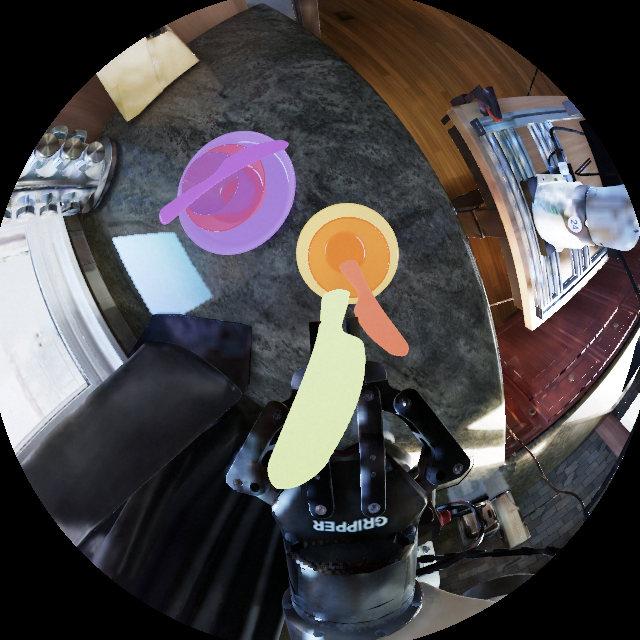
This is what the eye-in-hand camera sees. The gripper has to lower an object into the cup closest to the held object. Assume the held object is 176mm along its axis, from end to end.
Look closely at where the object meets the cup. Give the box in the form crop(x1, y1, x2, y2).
crop(190, 120, 440, 370)
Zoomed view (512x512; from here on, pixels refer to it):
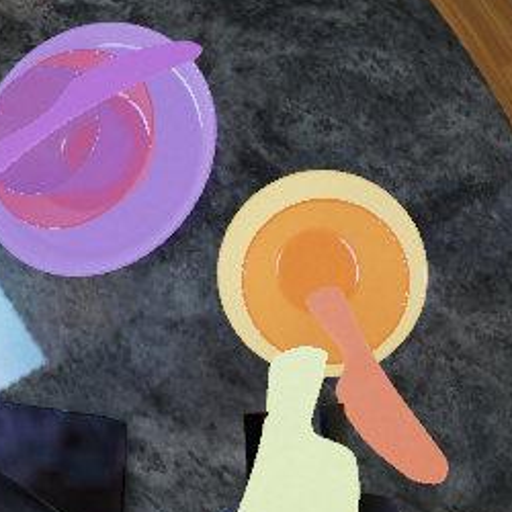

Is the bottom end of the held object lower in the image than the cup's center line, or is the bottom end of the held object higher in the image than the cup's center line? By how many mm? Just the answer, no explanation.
28.4 mm lower

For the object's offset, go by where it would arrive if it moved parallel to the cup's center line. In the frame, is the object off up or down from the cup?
down

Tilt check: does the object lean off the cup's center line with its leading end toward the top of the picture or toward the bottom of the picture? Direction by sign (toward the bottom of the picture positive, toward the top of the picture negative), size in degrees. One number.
0

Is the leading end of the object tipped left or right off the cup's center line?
right

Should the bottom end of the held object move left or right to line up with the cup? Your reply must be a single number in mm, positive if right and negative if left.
11.0

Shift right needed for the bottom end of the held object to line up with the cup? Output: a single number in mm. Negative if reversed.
11.0
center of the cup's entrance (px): (326, 283)
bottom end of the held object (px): (301, 350)
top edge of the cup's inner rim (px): (327, 202)
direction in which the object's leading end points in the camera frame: [0.11, -0.34, 0.93]

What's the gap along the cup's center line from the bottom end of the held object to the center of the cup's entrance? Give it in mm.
Can't tell exactly from nearly end-on: roughly 0 to 15 mm. A side view would settle it.
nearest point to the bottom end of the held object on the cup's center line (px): (328, 285)
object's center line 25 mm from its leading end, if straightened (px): (302, 365)
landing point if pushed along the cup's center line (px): (300, 344)
